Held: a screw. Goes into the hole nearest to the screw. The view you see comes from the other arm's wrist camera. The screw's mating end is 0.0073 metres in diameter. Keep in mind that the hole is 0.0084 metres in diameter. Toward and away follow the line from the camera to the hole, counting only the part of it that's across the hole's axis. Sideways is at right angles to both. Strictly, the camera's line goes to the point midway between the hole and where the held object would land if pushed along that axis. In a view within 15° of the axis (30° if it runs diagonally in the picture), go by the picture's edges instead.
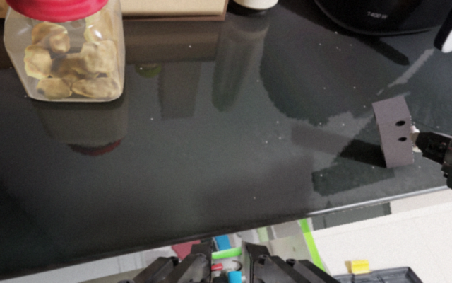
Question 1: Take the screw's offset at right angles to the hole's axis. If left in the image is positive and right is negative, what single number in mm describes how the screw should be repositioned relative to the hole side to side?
+8.4 mm
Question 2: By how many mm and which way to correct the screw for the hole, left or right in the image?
8.4 mm left
